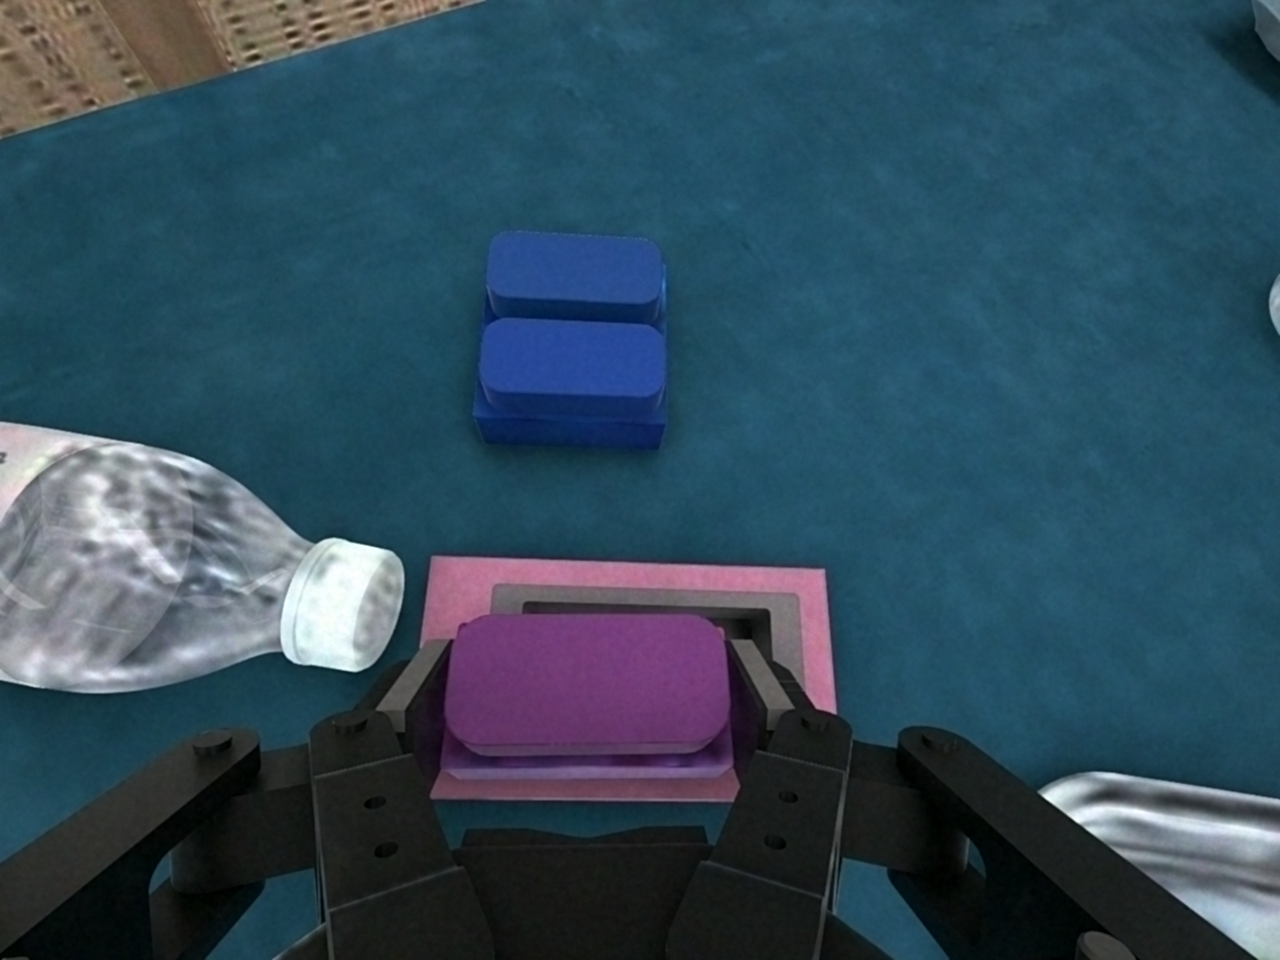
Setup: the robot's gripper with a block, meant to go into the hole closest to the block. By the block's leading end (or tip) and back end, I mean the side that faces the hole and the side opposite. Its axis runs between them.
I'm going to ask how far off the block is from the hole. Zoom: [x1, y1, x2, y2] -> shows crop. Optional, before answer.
[150, 200, 910, 960]
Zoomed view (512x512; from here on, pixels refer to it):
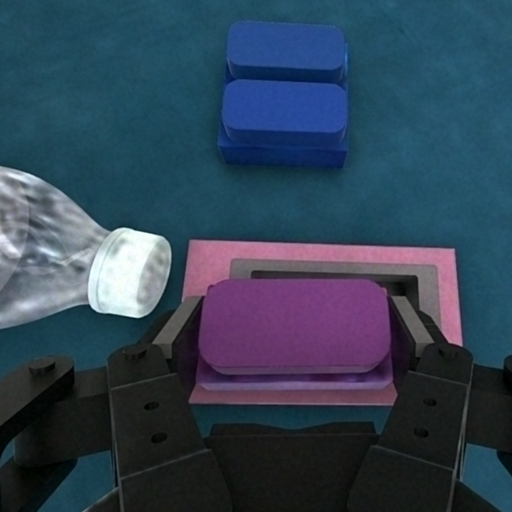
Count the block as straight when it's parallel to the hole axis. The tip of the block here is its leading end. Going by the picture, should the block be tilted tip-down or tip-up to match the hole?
tip-up
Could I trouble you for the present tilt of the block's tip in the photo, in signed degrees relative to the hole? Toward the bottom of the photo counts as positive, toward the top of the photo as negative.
+11°
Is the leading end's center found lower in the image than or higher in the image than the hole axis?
Lower
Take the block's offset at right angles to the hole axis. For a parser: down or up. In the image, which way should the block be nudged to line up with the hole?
up
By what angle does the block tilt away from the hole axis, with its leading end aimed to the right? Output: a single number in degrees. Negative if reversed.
0
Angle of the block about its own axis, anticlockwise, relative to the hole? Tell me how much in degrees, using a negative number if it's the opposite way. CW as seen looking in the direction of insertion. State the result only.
1
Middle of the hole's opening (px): (334, 319)
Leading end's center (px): (297, 344)
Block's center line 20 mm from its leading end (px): (298, 332)
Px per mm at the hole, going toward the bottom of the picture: 2.7
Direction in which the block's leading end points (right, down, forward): [-0.07, 0.51, 0.86]
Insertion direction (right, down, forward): [-0.08, 0.34, 0.94]
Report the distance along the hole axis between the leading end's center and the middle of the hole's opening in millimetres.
Can't tell exactly from nearly end-on: about 0 to 17 mm. A look from the side would settle it.
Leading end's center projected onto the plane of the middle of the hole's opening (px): (297, 344)
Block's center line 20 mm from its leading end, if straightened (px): (298, 345)
